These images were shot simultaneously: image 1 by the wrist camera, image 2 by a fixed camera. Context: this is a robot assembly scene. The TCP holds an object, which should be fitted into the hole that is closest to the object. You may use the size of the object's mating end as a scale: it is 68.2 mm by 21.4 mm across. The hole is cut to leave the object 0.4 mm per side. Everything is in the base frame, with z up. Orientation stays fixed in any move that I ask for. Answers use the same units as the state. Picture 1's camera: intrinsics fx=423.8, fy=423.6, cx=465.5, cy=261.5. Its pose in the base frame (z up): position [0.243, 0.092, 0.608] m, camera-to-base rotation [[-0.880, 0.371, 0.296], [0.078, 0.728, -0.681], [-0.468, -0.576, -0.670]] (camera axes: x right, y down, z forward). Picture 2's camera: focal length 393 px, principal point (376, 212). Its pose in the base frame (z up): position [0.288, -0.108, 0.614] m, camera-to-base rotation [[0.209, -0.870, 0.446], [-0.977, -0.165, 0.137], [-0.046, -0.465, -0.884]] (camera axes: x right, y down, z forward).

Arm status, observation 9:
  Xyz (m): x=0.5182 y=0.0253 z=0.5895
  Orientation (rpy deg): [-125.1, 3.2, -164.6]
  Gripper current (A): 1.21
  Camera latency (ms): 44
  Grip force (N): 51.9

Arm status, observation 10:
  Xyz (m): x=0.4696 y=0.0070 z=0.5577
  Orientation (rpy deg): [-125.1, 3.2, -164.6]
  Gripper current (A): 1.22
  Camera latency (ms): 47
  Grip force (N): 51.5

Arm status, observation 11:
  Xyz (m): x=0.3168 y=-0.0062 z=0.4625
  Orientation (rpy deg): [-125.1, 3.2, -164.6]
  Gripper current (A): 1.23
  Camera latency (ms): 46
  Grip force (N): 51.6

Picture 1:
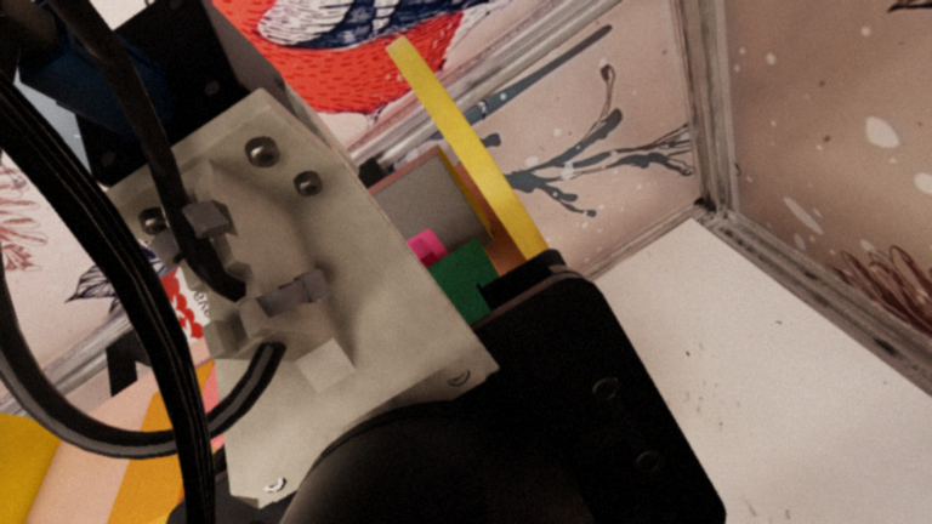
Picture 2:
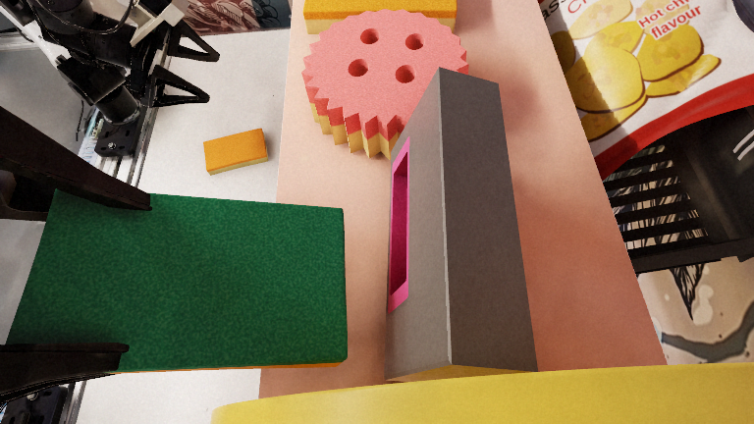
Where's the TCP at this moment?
x=0.3168 y=-0.0062 z=0.4625
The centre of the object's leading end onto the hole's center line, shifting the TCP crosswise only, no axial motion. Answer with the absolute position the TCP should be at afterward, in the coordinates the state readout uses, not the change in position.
x=0.3495 y=-0.0038 z=0.4714
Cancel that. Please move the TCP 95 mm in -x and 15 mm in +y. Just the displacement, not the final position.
x=-0.0950 y=0.0150 z=0.0000
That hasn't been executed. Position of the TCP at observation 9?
x=0.5182 y=0.0253 z=0.5895
